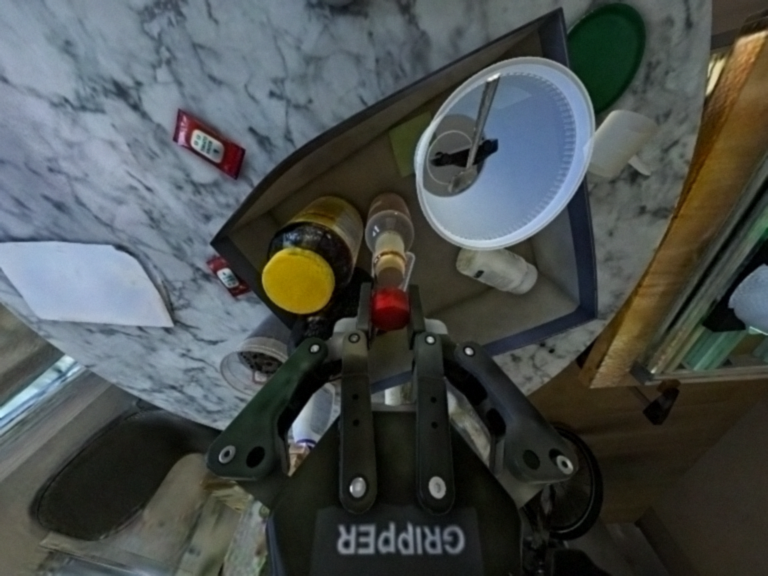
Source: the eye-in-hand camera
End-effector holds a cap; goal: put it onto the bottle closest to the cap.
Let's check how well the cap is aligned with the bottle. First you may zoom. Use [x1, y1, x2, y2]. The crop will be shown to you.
[330, 230, 430, 330]
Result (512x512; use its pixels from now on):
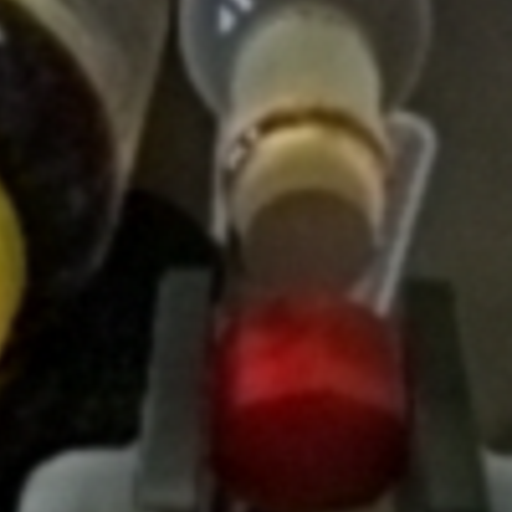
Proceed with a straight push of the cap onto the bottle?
No. Swing the cap's back end 13 deg toward the viewer, pivoting on its leading end. Shift the cap 4.7 mm toward the viewer. Then push it straight on.
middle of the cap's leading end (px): [308, 364]
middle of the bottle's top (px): [308, 247]
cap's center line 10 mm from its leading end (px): [308, 428]
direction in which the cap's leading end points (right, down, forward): [0.01, -0.71, 0.70]
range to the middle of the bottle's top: 16.5 cm
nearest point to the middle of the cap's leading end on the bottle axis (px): [311, 332]
